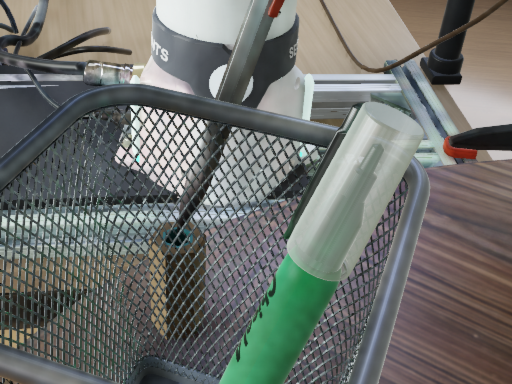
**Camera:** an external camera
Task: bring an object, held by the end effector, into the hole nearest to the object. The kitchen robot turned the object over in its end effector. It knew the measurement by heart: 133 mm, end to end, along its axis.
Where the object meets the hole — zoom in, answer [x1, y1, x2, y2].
[120, 170, 220, 270]
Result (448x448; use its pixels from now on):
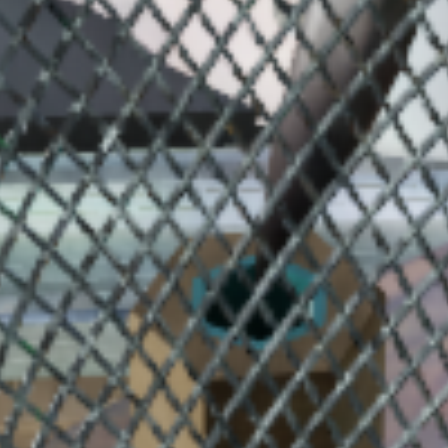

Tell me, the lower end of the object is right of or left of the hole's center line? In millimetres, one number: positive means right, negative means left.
0

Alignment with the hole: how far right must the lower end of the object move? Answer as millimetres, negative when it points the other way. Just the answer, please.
0

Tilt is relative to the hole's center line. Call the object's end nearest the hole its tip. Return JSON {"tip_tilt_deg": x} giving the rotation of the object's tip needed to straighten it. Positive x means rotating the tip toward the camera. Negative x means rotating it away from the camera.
{"tip_tilt_deg": -7}

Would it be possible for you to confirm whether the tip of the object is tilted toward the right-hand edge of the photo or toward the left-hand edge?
It is tilted toward the left-hand edge.

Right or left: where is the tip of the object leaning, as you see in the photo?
left

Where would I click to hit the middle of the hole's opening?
[258, 301]

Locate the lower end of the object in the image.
[261, 287]

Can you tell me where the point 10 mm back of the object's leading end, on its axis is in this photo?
[300, 183]

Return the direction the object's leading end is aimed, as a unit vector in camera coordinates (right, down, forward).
[-0.35, 0.83, 0.44]

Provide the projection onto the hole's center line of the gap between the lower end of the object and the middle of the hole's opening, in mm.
2 mm

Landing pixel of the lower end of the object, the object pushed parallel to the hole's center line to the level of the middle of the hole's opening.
[262, 304]
